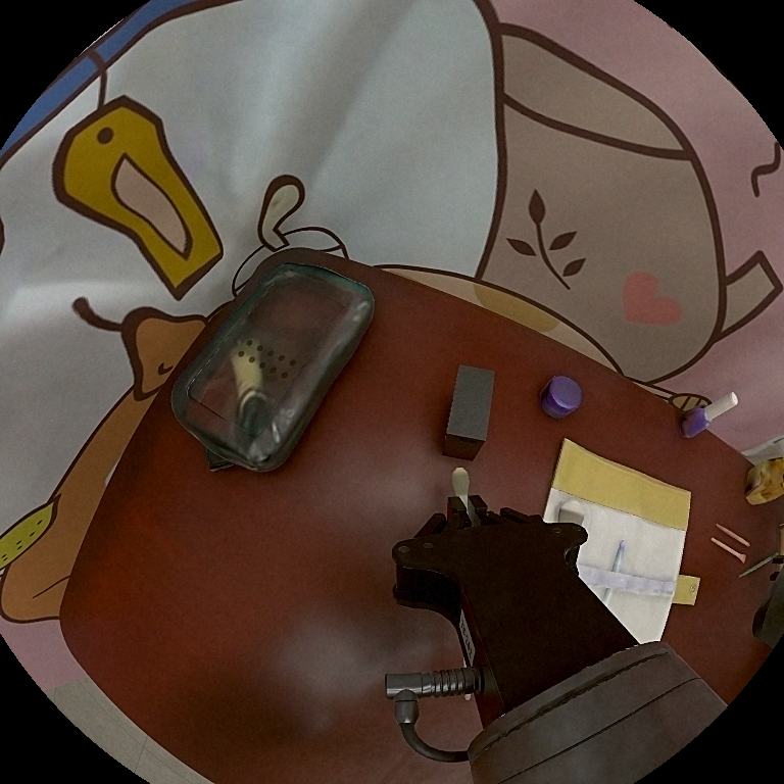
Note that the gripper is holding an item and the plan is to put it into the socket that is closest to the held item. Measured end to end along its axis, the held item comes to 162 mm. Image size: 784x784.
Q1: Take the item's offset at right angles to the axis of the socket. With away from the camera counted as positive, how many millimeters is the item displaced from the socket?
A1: -3.7 mm
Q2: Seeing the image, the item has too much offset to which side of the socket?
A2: The left
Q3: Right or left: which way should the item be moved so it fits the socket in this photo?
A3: right
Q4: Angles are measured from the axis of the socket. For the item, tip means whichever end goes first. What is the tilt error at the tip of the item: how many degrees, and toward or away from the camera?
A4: 4.4° toward the camera
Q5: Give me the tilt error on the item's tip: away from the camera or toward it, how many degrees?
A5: Toward the camera, 4.4°
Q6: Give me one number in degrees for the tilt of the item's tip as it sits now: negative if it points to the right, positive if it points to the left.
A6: +15.9°
